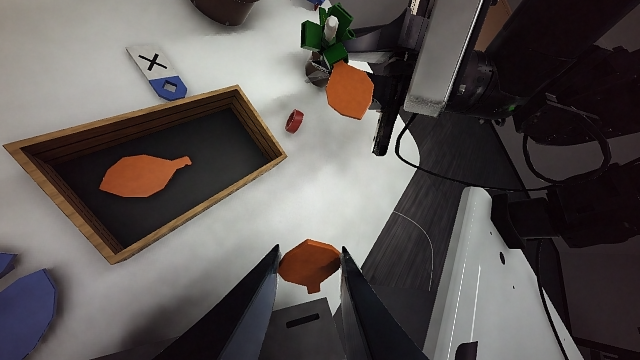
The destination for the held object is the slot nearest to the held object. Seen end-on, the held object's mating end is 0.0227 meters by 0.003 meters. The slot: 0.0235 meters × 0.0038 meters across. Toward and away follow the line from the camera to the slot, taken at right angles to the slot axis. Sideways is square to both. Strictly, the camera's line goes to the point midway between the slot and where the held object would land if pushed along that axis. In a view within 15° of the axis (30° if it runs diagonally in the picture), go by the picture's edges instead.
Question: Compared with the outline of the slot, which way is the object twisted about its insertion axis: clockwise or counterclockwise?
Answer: It's twisted clockwise.
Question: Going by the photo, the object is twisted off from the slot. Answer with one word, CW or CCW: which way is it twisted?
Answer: CW
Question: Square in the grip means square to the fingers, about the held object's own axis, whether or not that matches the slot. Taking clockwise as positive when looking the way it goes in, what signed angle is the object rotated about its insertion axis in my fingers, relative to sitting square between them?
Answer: -12°
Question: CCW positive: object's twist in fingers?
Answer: +12°
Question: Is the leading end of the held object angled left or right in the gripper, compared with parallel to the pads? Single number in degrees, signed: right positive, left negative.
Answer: 1
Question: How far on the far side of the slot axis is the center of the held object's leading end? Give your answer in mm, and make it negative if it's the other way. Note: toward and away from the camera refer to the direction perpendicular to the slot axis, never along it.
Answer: 6
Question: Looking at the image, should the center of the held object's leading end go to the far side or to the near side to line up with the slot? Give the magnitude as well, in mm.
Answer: near side, 6 mm
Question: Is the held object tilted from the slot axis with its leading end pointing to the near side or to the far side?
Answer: far side
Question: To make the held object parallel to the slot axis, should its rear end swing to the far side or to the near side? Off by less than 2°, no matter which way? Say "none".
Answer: far side
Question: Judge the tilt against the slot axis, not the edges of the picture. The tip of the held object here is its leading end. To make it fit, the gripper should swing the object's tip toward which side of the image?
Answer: Left
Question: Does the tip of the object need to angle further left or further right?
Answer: Further left
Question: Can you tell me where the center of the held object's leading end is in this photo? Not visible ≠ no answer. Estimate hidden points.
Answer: (314, 290)
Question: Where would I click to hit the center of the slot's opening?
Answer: (303, 320)
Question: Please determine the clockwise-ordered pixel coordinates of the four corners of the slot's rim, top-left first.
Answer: (285, 322), (318, 312), (319, 318), (286, 328)
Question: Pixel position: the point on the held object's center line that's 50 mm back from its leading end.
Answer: (308, 250)
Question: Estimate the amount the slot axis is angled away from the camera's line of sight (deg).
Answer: 21°
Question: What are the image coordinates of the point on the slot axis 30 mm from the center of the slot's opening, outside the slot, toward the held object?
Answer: (311, 300)
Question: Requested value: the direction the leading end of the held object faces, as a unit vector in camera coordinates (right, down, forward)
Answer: [0.03, 0.75, 0.66]
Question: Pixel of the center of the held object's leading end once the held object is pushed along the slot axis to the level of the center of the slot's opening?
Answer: (305, 310)
